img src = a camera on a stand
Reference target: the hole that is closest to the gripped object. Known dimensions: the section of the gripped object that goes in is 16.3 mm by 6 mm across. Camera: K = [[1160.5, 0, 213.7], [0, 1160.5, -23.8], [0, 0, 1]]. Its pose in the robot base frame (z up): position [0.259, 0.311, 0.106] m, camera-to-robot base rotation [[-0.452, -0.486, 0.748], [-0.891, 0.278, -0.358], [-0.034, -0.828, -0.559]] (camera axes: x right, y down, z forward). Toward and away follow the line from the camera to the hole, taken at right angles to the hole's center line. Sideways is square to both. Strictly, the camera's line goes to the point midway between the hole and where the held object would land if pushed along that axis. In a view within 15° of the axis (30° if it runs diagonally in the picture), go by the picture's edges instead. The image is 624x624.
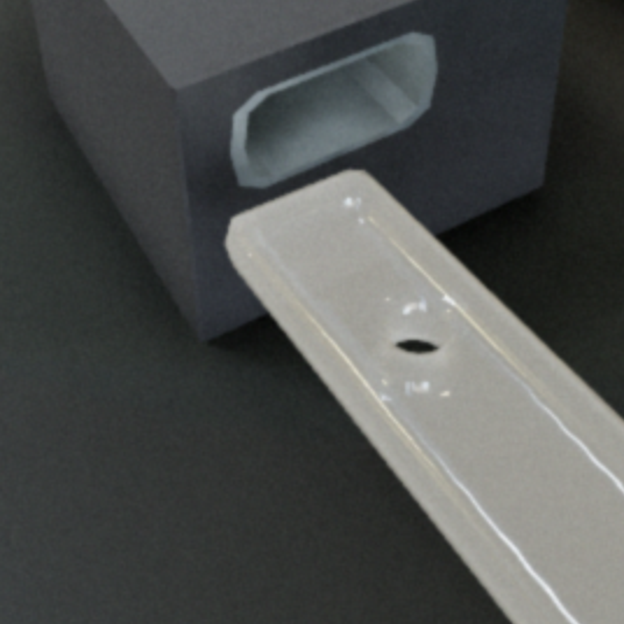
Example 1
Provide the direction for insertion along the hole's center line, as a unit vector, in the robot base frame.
[1.00, 0.00, 0.00]

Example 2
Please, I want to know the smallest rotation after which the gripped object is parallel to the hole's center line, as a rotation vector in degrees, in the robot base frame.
[0, -4, -1]

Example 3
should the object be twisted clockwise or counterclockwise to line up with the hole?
counterclockwise

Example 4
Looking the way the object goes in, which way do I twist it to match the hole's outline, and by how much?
Counterclockwise, 3°

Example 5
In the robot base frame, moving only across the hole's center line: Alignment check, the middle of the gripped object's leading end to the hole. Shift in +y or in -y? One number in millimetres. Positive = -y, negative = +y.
10

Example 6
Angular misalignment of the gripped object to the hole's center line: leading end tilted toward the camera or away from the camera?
Away

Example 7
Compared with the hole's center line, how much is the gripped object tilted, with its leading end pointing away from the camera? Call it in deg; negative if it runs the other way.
3

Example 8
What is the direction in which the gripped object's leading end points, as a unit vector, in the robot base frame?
[1.00, 0.01, -0.08]

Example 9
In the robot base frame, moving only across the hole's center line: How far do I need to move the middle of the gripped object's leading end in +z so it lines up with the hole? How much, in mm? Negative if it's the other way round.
3

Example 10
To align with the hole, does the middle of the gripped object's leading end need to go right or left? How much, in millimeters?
Right, 10 mm

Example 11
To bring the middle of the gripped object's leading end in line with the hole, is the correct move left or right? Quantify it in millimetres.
Right, 10 mm

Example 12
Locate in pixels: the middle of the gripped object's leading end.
[290, 207]

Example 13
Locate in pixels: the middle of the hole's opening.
[337, 110]

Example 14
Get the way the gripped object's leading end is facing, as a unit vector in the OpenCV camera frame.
[-0.46, -0.42, 0.78]

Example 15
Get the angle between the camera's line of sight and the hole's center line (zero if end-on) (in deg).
51°

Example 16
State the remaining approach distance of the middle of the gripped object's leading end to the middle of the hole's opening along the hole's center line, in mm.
7 mm

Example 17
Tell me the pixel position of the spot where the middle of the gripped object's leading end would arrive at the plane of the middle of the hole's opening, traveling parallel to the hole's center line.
[254, 160]

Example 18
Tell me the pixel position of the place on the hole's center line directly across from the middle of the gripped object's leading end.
[377, 153]

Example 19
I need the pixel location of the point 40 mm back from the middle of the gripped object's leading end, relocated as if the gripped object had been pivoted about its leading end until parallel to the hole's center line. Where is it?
[578, 570]
